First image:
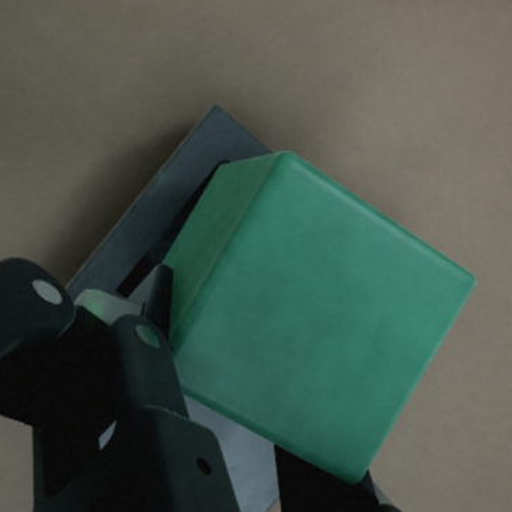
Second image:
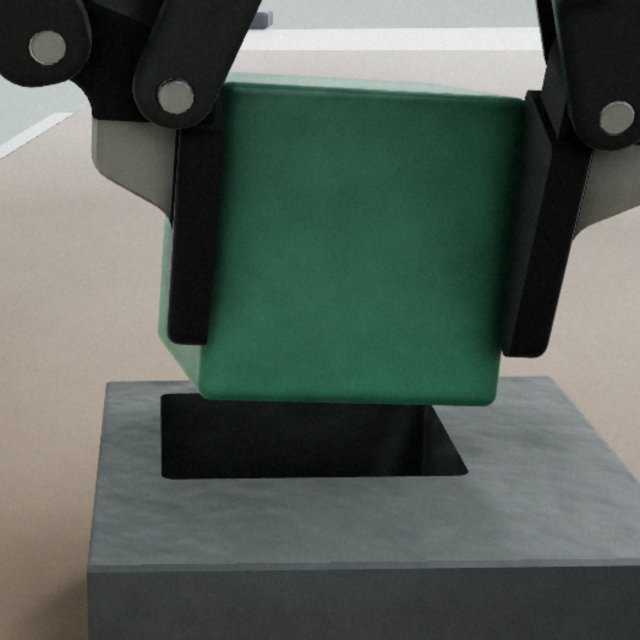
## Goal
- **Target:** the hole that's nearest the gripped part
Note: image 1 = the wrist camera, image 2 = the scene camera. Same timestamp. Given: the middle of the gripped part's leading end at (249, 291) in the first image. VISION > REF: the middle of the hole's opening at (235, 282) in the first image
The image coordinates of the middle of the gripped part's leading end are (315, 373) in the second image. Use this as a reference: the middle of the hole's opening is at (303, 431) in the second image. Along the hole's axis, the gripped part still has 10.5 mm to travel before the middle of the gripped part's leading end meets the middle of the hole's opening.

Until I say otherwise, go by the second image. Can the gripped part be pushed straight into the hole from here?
No. Tilt the gripped part's tail end 4° left and 4° towards the camera, pivoting on its leading end. Twist it 8° clockwise, as seen from its tail end. Move the gripped part 2 mm left and 1 mm towards the camera. Then push it straight in.

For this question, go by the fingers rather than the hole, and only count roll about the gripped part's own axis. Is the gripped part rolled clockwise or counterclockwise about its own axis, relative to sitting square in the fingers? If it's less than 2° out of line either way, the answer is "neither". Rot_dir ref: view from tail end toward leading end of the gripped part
Counterclockwise

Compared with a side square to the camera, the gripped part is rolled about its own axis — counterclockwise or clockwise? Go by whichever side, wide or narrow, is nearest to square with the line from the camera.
Counterclockwise
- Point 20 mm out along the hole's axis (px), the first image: (249, 292)
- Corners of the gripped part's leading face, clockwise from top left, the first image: (219, 162), (367, 258), (276, 411), (122, 326)
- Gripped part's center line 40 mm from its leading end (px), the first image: (305, 317)
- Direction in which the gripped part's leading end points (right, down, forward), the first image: [-0.21, -0.11, 0.97]
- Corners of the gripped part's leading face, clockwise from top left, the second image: (156, 341), (411, 348), (497, 409), (199, 402)
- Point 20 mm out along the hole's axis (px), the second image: (304, 321)
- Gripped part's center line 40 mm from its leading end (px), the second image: (335, 141)
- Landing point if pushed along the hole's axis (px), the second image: (314, 430)
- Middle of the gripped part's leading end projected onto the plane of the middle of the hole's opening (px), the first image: (241, 286)
